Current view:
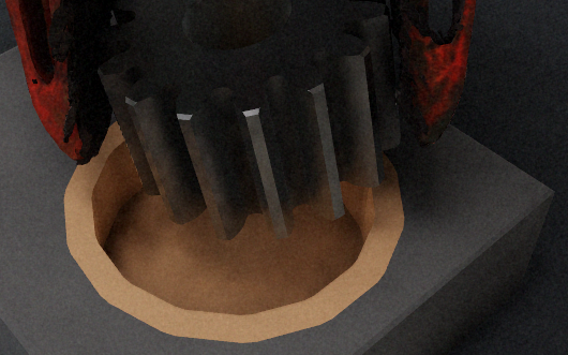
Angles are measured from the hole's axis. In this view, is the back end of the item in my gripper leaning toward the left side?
Yes
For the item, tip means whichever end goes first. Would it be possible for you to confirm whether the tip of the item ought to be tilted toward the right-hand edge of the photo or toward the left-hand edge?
It ought to be tilted toward the left-hand edge.
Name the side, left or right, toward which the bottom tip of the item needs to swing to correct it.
left
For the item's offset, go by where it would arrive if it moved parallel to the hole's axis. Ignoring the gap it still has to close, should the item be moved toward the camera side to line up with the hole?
Yes
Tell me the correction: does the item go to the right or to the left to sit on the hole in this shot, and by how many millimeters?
To the left, 5.7 millimeters
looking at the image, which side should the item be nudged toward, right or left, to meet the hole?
left
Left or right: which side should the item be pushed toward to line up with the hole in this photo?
left
